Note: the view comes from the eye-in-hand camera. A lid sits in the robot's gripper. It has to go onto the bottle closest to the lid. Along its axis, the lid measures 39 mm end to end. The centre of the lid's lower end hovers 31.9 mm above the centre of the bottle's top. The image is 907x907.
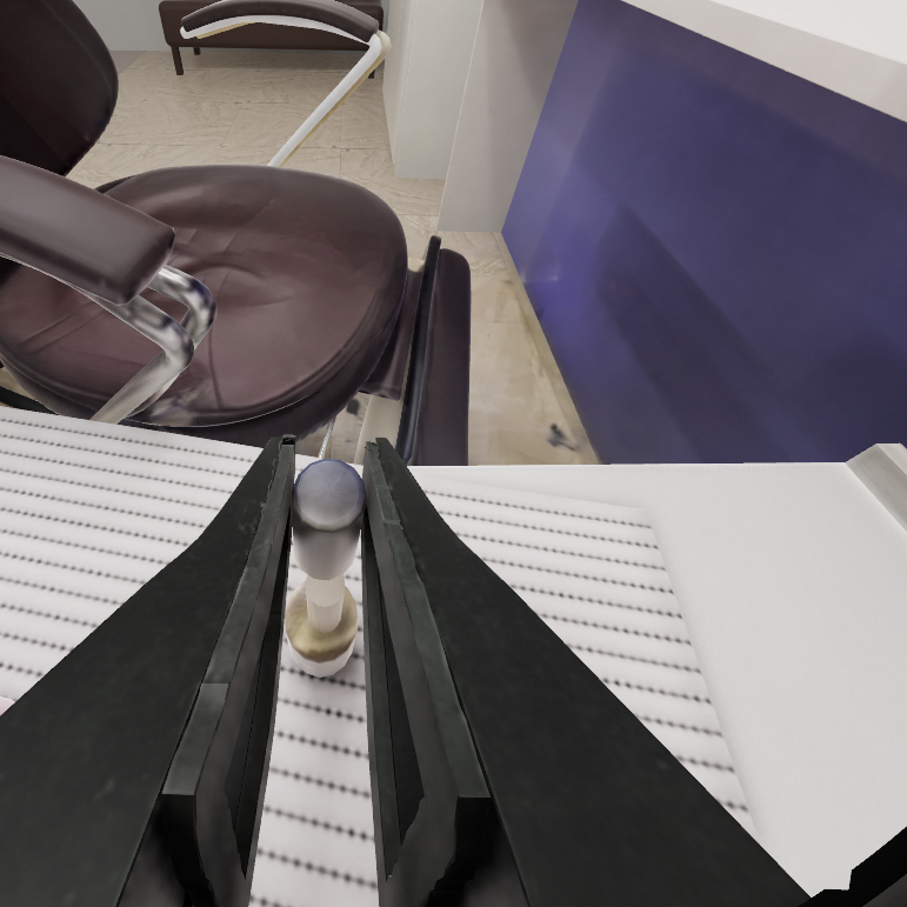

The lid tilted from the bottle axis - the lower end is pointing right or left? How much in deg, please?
1° left
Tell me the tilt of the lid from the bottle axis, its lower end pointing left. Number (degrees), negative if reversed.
1
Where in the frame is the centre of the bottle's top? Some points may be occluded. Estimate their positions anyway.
[325, 583]
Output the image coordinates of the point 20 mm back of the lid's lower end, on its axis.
[326, 522]
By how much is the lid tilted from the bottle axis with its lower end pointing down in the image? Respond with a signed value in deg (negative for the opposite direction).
-5
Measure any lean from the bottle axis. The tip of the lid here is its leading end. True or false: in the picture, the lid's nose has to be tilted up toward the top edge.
False
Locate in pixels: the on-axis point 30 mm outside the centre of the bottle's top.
[325, 547]
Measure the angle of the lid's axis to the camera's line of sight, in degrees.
13
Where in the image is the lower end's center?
[324, 546]
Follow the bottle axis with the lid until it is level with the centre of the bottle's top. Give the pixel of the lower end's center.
[324, 584]
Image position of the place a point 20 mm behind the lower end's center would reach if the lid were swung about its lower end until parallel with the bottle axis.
[325, 513]
